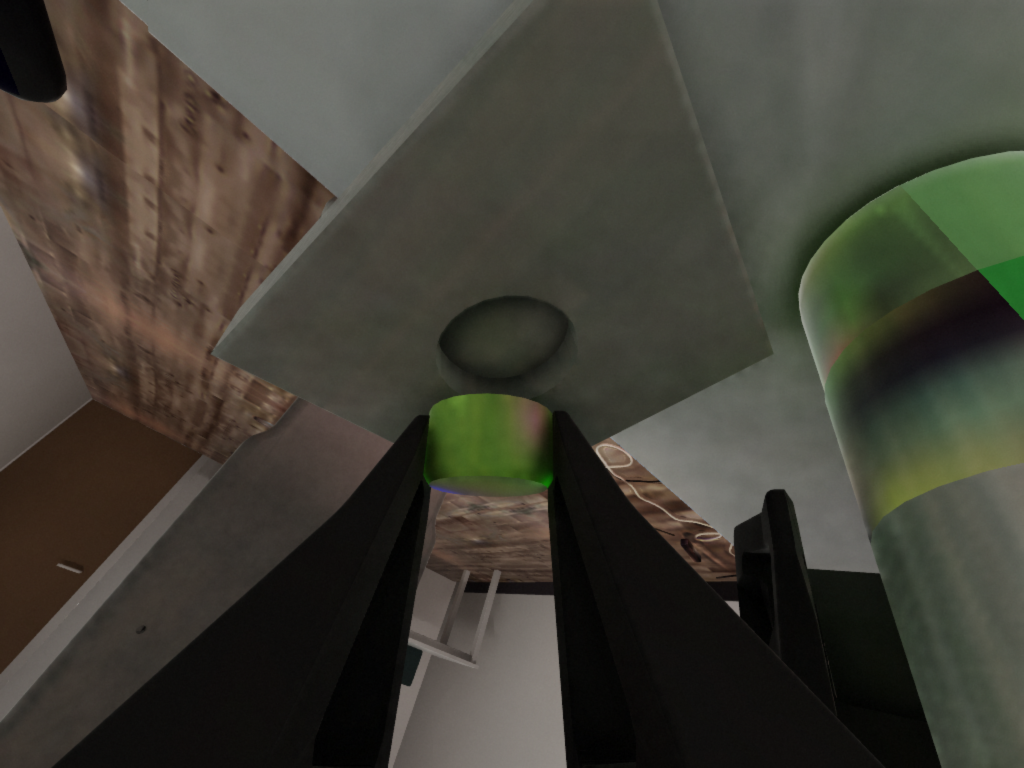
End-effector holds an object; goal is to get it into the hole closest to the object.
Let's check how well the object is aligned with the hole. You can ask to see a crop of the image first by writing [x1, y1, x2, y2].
[340, 230, 630, 520]
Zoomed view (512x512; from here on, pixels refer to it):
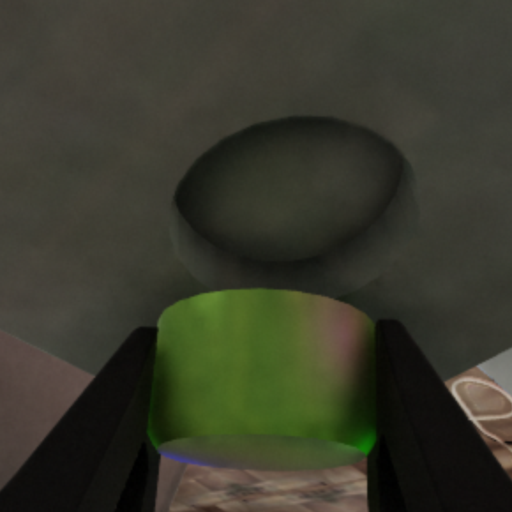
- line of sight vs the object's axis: 70 deg
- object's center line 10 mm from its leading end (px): [264, 401]

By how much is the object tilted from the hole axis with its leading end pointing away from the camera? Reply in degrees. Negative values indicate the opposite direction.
-18

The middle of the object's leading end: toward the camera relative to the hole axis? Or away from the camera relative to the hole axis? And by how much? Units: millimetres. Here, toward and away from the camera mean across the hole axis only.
away, 12 mm

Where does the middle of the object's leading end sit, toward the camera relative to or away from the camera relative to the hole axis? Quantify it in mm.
away, 12 mm
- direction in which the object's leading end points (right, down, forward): [0.02, -0.91, 0.42]

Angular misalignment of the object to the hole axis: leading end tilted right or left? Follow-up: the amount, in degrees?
right, 10 deg
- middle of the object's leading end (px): [267, 331]
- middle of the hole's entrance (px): [297, 224]
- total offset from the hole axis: 13 mm
